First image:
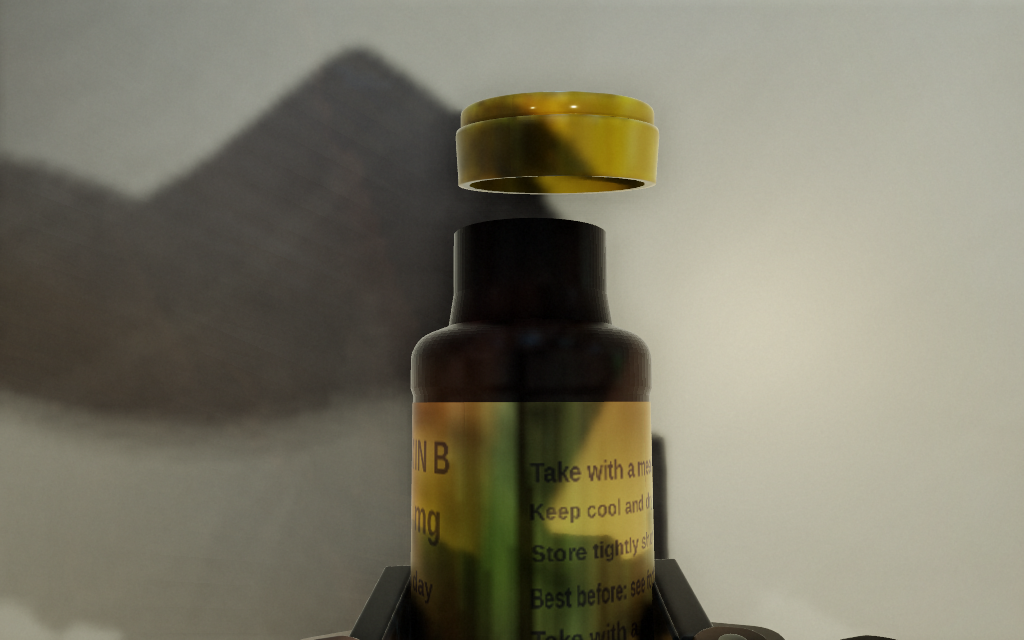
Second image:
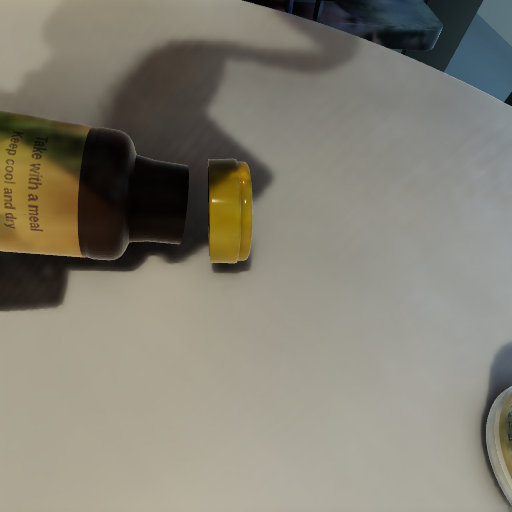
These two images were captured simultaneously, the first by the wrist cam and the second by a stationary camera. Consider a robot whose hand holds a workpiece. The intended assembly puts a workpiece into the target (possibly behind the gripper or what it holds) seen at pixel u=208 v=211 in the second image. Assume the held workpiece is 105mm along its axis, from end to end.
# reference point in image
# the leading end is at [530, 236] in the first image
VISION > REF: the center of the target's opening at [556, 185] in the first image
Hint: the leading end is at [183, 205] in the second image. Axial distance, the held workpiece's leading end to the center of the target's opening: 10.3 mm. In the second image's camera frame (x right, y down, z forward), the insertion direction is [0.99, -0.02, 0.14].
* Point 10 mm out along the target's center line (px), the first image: [556, 234]
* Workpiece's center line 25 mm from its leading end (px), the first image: [530, 354]
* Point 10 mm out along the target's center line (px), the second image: [183, 211]
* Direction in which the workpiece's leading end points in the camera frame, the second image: [0.95, 0.08, 0.30]
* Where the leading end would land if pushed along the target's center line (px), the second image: [208, 205]
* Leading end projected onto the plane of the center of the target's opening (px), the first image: [529, 187]
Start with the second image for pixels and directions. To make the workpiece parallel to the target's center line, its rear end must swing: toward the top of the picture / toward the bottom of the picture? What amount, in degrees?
Down, 7 degrees
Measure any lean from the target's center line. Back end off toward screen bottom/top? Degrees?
Toward screen top, 7°
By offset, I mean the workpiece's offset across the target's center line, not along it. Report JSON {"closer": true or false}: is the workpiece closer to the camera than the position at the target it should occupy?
{"closer": false}
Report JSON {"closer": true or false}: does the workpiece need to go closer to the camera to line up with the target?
{"closer": true}
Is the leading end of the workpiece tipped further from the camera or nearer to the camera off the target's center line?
Further
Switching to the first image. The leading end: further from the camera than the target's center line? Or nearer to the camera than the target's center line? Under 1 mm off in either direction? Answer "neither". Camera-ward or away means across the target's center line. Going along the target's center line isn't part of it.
Further
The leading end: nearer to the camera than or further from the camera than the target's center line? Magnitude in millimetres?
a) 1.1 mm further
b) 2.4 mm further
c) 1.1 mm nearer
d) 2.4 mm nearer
b
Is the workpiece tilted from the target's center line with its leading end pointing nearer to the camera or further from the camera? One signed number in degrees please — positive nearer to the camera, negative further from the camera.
-11
